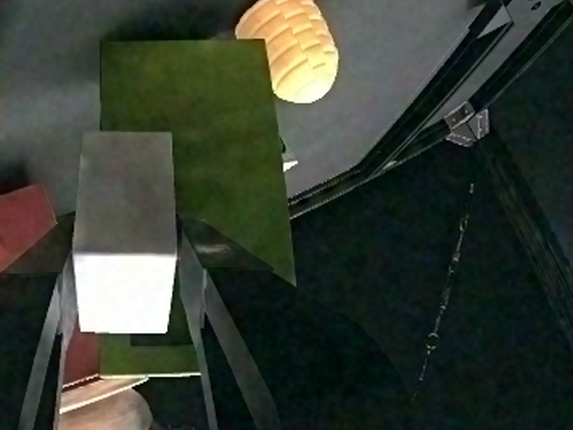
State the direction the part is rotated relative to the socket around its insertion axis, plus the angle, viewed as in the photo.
clockwise, 2°

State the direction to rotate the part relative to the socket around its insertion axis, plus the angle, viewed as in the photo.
counterclockwise, 2°

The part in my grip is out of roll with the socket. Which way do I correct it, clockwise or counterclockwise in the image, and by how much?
Counterclockwise, by 2°.

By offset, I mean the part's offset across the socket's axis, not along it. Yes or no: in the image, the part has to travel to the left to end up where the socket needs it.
No

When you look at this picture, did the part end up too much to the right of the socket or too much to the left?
left

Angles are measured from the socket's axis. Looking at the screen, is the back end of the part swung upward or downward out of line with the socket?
upward

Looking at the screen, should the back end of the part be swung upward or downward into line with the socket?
downward

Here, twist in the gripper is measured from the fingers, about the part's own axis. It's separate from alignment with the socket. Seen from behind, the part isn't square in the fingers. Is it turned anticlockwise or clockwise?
clockwise

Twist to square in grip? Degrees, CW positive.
-2°
